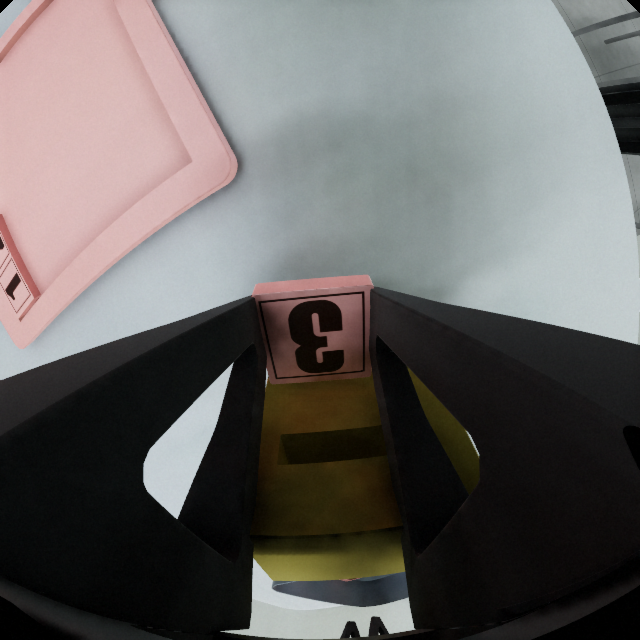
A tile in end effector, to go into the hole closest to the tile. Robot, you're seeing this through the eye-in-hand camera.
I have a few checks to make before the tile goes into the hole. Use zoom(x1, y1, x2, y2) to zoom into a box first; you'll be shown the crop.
zoom(230, 250, 490, 510)
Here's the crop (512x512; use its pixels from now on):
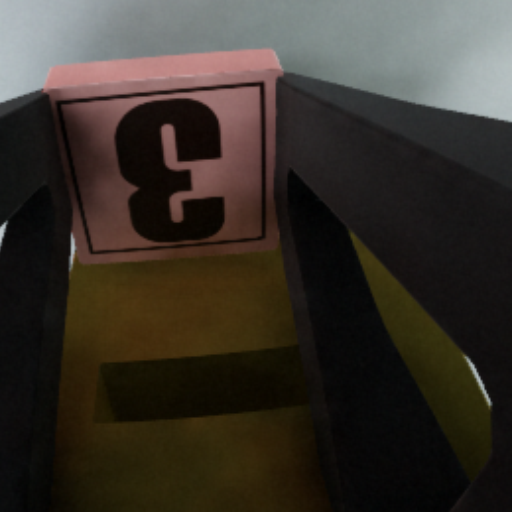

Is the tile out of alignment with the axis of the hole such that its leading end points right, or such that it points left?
left

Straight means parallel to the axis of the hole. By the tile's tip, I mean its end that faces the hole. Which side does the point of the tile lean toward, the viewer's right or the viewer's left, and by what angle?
The viewer's left, 2°

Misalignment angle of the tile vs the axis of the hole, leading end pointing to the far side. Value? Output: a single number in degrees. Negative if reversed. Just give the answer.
8

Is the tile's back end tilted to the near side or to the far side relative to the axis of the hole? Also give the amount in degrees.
near side, 8°

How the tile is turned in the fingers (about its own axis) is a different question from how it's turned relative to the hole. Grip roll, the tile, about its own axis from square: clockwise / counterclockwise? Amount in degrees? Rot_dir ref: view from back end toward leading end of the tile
counterclockwise, 1°

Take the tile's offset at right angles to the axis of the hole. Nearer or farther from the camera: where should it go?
nearer

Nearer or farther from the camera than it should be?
farther

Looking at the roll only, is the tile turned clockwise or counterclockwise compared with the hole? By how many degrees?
counterclockwise, 1°

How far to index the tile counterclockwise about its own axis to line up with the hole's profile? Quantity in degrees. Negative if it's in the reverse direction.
-1

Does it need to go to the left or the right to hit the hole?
right

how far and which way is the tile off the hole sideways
4 mm left

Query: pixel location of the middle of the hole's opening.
(224, 382)

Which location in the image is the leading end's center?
(177, 243)

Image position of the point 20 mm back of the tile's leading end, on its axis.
(167, 133)

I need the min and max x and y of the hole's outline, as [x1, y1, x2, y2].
[92, 338, 360, 423]

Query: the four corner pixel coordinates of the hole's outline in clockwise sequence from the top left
(99, 363), (342, 338), (360, 396), (92, 423)

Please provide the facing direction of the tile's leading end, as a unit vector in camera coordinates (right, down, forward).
[0.07, 0.84, 0.54]

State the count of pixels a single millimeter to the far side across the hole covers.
5.6

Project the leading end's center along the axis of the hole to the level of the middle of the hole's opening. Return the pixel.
(183, 283)

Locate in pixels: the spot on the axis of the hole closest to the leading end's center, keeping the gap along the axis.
(220, 341)

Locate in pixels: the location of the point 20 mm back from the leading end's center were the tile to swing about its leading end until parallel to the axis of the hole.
(162, 125)

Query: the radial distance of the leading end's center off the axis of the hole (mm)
22 mm

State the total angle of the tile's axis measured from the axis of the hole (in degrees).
8°
